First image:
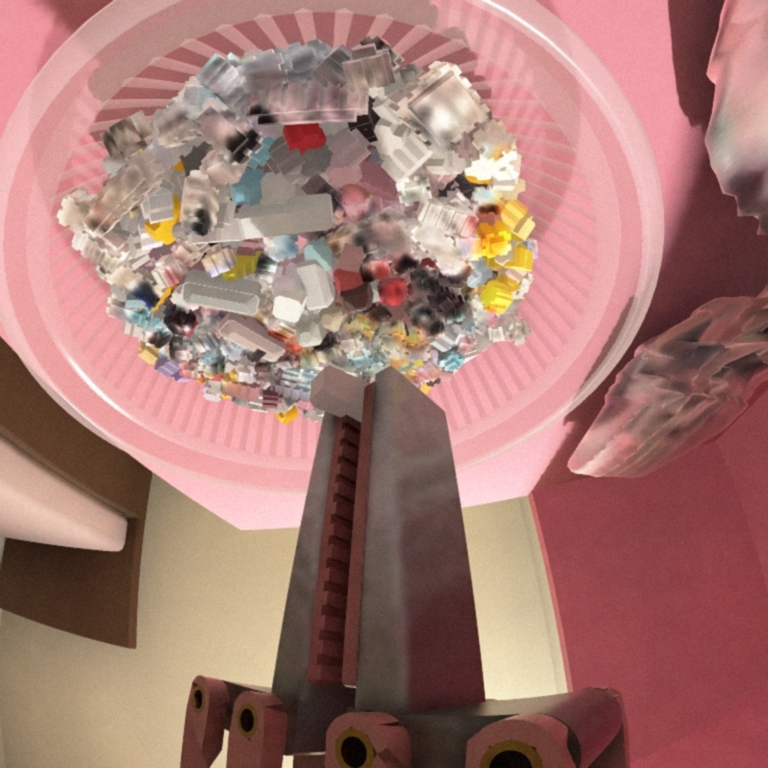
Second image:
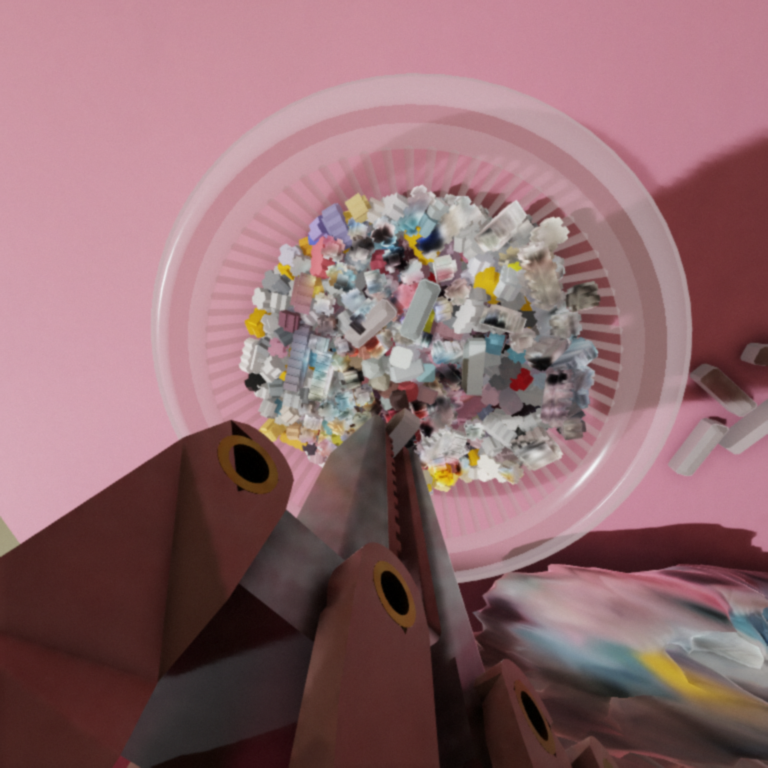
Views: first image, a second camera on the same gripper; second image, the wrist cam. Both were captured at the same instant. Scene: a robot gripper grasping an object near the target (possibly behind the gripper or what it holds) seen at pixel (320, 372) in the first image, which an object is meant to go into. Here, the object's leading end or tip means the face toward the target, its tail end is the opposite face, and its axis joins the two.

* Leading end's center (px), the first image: (357, 388)
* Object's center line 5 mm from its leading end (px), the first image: (357, 407)
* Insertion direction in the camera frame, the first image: [-0.10, -0.81, 0.59]
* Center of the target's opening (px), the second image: (395, 405)
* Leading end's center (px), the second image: (390, 434)
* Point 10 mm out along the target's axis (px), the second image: (392, 420)
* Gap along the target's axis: 4.3 mm
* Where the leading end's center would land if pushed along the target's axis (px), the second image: (392, 427)
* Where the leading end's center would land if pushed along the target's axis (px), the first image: (356, 373)
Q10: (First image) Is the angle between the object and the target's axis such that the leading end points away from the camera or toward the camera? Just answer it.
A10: Away
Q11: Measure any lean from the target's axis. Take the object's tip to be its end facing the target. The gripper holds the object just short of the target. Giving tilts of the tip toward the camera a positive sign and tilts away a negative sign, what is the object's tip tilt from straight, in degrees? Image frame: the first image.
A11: -3°
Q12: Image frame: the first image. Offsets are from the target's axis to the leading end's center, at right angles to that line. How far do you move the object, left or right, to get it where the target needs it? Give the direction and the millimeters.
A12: 8.0 mm left
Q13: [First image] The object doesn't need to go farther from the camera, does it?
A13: No, it doesn't.
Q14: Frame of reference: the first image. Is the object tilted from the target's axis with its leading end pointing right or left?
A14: Right
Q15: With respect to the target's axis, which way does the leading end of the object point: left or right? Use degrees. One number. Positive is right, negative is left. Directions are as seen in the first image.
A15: 4
